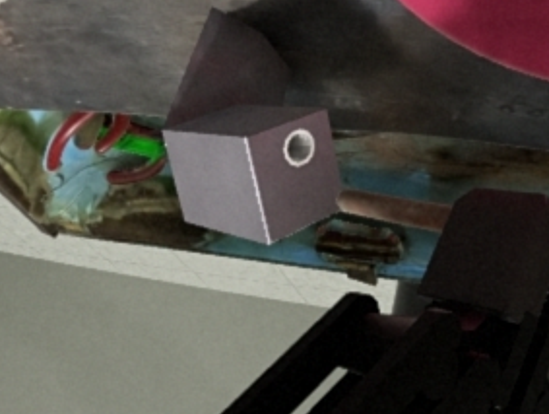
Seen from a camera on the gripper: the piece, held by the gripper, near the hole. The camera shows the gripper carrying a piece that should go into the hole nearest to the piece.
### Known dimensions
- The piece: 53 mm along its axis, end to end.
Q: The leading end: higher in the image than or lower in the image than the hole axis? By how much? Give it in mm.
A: lower, 9 mm
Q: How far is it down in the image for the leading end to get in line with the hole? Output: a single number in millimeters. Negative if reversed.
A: -9
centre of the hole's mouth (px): (299, 147)
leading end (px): (340, 198)
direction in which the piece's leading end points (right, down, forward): [-0.70, -0.12, 0.70]
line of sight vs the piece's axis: 41.4 degrees
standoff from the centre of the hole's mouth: 17 mm
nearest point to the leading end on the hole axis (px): (349, 152)
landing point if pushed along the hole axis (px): (290, 190)
